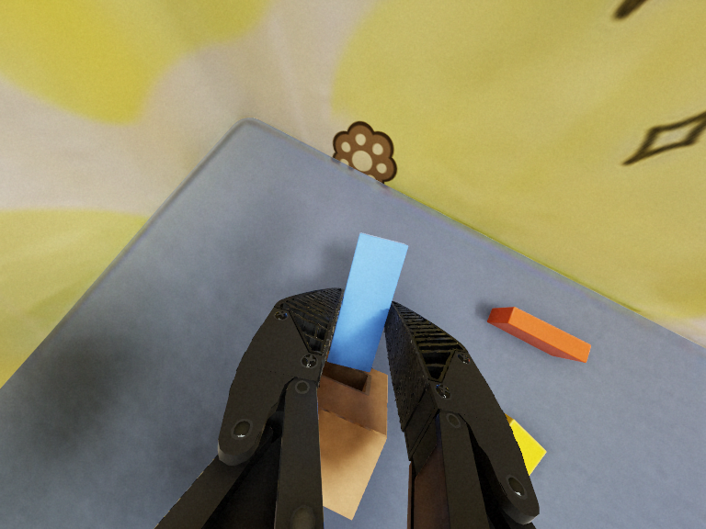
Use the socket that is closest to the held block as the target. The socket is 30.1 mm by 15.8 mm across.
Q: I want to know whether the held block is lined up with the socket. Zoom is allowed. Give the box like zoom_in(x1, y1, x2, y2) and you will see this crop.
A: zoom_in(230, 230, 500, 500)
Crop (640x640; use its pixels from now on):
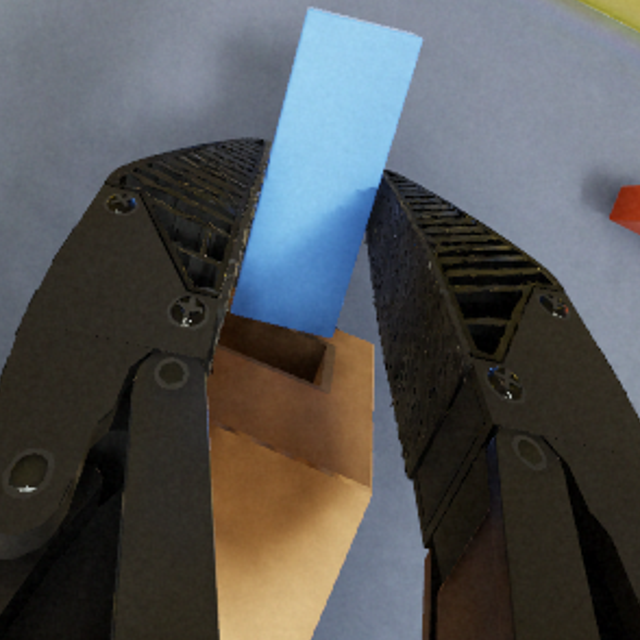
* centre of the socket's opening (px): x=271, y=343
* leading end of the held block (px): x=282, y=310
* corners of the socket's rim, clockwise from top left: x=227, y=305, x=327, y=345, x=320, y=386, x=209, y=340
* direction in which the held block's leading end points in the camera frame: [-0.24, 0.95, 0.19]
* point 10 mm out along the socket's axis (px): x=282, y=311
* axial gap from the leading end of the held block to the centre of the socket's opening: 5.1 mm
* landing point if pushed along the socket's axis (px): x=277, y=326
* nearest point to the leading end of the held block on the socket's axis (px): x=276, y=327

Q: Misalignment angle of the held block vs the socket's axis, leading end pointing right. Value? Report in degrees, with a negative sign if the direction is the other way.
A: +3

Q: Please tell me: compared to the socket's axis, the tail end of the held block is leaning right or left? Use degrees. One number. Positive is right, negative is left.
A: -3

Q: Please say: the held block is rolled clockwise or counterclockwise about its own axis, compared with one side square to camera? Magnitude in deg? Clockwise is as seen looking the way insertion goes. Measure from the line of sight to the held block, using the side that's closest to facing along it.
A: 6° counterclockwise

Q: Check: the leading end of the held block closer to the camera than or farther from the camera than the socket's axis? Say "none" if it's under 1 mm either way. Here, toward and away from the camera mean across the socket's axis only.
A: farther

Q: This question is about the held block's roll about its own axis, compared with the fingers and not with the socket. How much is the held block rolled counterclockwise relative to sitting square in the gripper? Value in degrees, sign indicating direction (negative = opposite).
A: -2

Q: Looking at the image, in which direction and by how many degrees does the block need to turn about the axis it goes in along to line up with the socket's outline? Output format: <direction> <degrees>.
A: clockwise 8

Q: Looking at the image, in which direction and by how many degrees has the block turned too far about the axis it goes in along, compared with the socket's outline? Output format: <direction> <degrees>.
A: counterclockwise 8
